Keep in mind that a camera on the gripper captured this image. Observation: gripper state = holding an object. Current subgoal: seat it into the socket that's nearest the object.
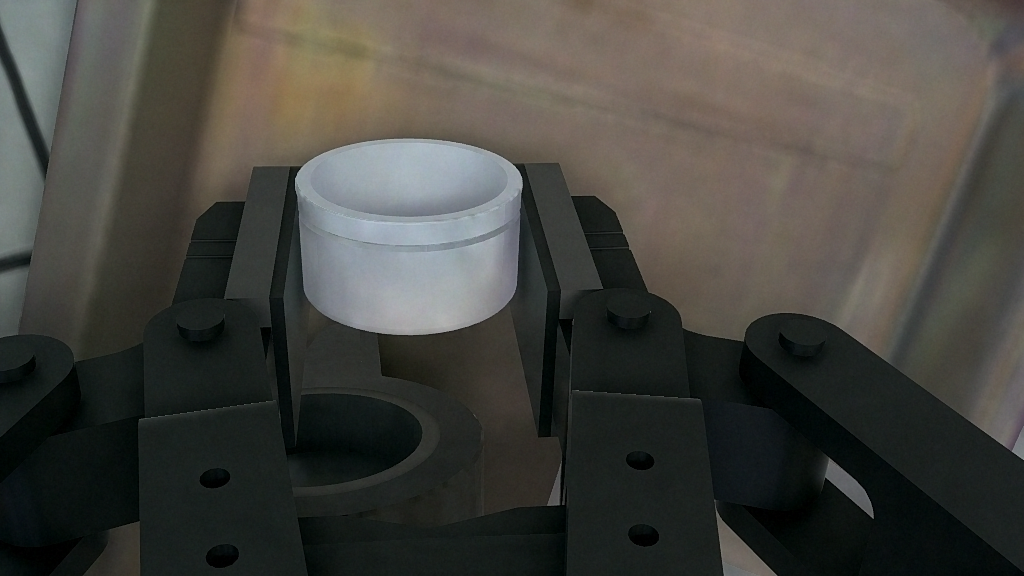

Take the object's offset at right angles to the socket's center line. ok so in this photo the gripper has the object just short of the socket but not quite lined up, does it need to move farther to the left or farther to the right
farther to the left
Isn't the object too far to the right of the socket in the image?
Yes
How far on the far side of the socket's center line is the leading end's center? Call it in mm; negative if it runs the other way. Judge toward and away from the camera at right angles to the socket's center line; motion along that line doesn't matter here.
1.9
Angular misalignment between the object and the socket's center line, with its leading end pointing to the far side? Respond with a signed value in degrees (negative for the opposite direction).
10
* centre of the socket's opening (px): [313, 436]
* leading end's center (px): [410, 286]
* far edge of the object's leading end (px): [405, 240]
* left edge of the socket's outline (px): [201, 442]
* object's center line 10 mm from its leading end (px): [410, 221]
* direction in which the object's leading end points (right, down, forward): [-0.03, 0.89, 0.46]
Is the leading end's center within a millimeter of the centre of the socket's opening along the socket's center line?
no
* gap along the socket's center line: 21.6 mm
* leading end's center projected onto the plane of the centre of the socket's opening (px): [414, 425]
